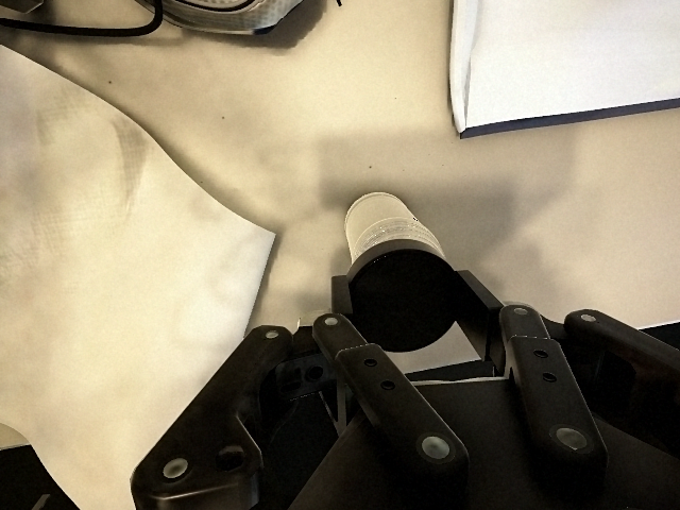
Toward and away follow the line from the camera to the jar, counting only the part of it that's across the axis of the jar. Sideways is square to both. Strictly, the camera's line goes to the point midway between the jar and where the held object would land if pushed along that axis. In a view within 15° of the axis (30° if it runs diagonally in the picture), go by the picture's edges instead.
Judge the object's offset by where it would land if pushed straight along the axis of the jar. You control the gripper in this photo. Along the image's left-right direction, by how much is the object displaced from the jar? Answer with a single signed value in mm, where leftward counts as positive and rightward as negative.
+5.1 mm
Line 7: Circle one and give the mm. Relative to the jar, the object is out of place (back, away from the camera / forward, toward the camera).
Forward, toward the camera, 2.8 mm
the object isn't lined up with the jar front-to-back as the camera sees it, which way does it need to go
back, away from the camera
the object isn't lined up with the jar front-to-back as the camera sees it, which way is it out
forward, toward the camera
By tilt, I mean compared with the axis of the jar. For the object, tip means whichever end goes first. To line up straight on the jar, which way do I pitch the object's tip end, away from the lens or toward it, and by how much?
Away from the lens, 3°
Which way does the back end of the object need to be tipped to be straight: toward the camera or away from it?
The back end needs to be tipped toward the camera.
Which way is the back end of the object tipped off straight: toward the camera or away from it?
The back end is tipped away from the camera.
